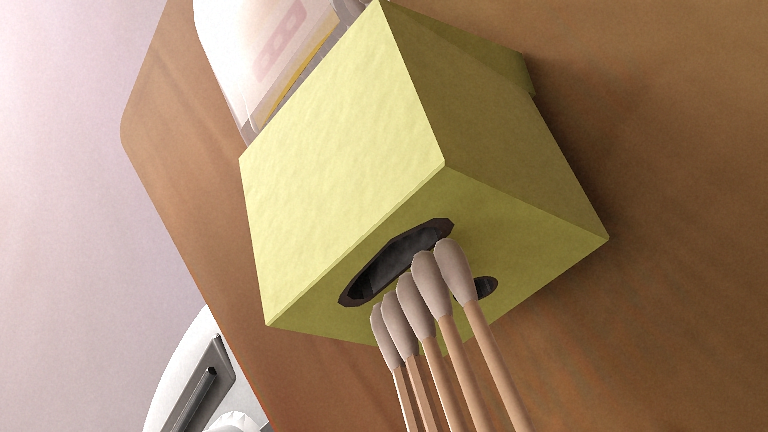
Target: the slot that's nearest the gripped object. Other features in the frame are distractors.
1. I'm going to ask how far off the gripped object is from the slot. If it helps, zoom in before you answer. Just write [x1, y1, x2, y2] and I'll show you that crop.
[220, 72, 580, 432]
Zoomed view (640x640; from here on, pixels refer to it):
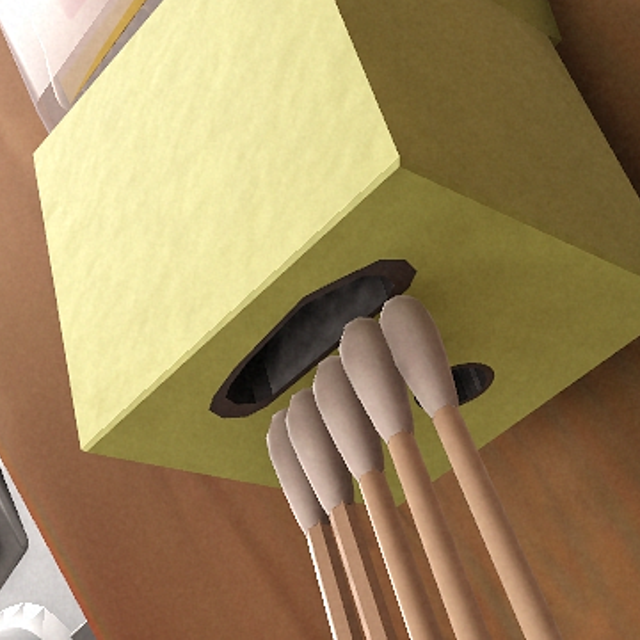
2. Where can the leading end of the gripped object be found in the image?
(332, 357)
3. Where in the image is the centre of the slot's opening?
(300, 341)
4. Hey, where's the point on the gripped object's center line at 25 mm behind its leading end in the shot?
(412, 590)
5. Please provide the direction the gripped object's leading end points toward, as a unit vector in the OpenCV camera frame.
[-0.21, -0.62, 0.75]
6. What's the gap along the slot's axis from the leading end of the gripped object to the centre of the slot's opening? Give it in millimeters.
3 mm
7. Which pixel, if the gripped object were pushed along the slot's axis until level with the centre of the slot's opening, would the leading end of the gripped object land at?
(324, 331)
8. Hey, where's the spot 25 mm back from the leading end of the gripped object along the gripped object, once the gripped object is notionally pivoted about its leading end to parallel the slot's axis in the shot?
(418, 622)
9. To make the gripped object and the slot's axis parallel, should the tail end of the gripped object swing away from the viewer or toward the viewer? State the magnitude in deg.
Away, 12°
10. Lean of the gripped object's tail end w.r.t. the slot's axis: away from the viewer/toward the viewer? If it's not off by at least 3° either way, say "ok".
Toward
